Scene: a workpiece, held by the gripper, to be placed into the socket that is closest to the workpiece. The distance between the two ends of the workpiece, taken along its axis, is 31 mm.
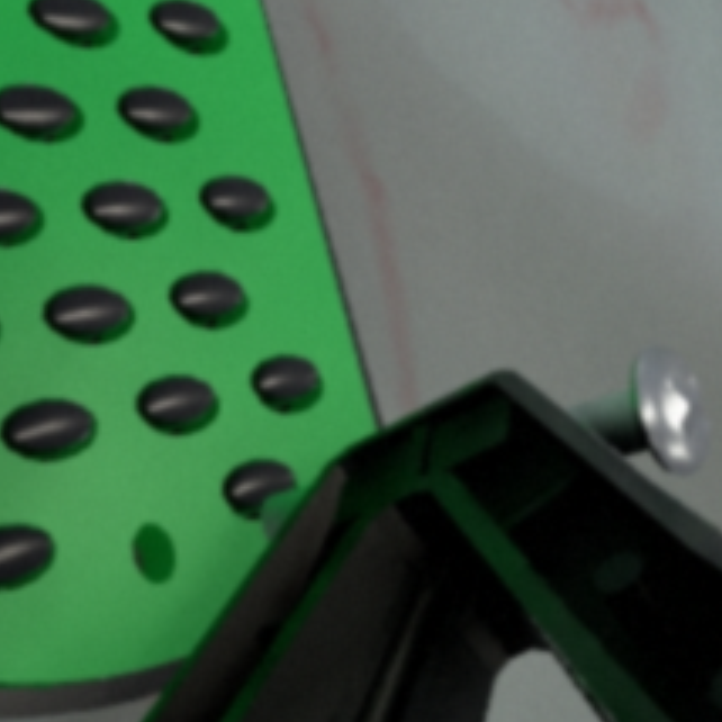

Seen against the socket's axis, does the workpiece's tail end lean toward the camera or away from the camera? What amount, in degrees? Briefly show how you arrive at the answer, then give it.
If it were straight, the workpiece would be seen about 52° from end-on
It's seen about 54° from end-on
Its tail end leans 54 - 52 = 2° away from the camera, so its leading end points toward the camera
=> away, 2 deg

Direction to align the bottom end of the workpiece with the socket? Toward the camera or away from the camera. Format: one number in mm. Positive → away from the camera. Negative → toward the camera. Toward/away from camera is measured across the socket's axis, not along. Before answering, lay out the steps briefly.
Leading end at (279, 523), socket at (154, 553)
Gap along the axis ≈ 12.6 mm
Pushed straight in, it lands at (140, 562)
Its miss has a component of 15.3 px toward the camera
Scale that way ≈ 9.74 px/mm
Offset = 15.3 / 9.74 = 1.6 mm
=> 1.6

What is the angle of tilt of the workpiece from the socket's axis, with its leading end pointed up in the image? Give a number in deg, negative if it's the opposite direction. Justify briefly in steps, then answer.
Leading end at (279, 523)
30 mm back along its center line: (677, 408)
If it were straight, that would be at (672, 412)
The difference has a component of 2.8 px up in the image
At about 17.23 px/mm, that's 2.8 / 17.23 = 0.2 mm
Its tail end leans asin(0.2 / 30) = 0° that way
=> 0
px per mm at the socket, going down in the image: 14.3
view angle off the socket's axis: 48 deg
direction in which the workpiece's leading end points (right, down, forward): [-0.82, 0.29, 0.49]
